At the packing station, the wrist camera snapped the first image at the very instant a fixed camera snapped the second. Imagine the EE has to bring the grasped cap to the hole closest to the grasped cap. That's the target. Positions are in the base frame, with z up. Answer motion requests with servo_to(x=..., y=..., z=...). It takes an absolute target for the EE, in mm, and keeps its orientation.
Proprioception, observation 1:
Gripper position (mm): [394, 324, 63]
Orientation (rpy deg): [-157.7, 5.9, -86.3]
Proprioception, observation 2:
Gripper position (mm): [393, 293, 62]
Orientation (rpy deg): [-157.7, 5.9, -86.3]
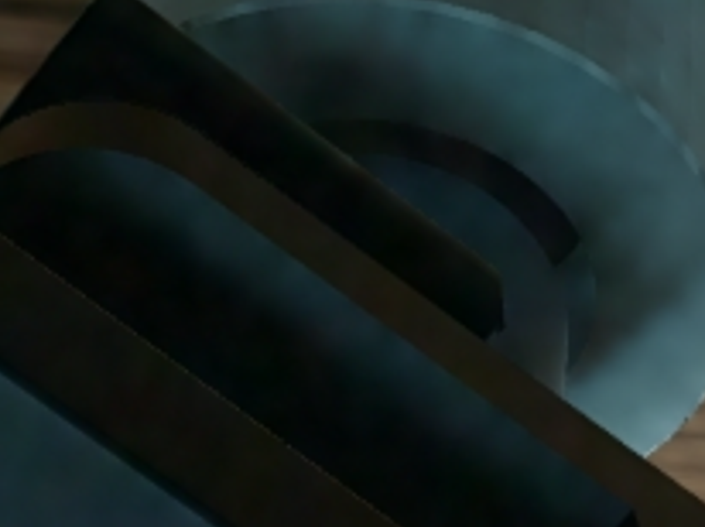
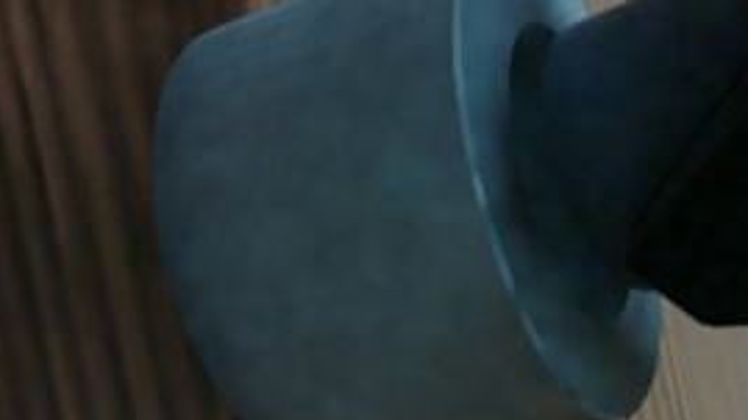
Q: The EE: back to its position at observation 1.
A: servo_to(x=394, y=324, z=63)

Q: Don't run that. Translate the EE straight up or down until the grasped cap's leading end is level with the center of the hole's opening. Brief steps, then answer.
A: Now at [393, 293, 62]
Move by [0, 0, -6]
x: 393 + 0 = 393
y: 293 + 0 = 293
z: 62 - 6 = 56
Answer: servo_to(x=393, y=293, z=56)

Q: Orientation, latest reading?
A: [-157.7, 5.9, -86.3]
